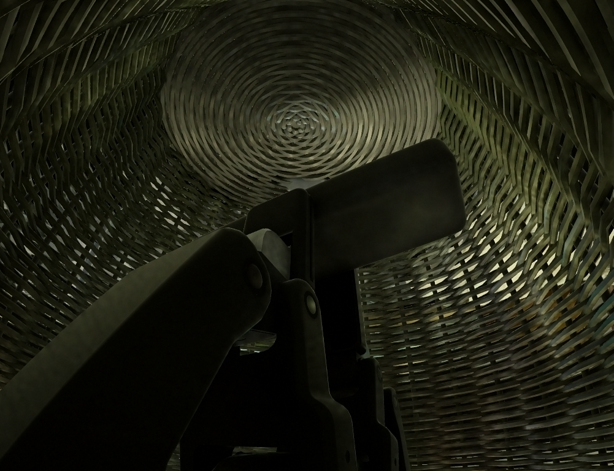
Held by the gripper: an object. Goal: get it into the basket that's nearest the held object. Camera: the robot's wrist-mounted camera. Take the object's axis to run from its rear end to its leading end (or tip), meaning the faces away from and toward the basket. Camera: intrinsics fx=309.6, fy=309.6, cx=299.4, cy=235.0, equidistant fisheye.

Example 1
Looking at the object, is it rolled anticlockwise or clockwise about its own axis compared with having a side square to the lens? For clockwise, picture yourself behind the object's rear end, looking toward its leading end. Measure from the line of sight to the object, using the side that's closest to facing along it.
anticlockwise

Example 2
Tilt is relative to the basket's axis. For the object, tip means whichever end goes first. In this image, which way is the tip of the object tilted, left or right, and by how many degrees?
Left, 2 degrees

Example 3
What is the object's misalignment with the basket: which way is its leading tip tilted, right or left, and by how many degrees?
Left, 2 degrees

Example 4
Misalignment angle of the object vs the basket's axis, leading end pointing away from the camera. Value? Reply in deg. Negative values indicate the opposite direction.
10

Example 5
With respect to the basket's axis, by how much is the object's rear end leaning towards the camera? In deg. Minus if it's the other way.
10

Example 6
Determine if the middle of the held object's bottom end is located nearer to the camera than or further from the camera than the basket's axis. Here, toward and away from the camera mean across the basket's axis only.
nearer

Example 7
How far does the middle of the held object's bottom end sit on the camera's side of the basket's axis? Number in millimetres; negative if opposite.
22.5

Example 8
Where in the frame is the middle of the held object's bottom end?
(319, 219)

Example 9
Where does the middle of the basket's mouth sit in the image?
(284, 232)

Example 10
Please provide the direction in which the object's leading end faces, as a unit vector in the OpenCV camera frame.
[-0.01, -0.73, 0.69]

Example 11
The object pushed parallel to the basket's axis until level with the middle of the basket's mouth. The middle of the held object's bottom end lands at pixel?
(318, 200)

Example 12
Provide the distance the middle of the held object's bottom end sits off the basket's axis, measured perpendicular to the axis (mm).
26.6 mm
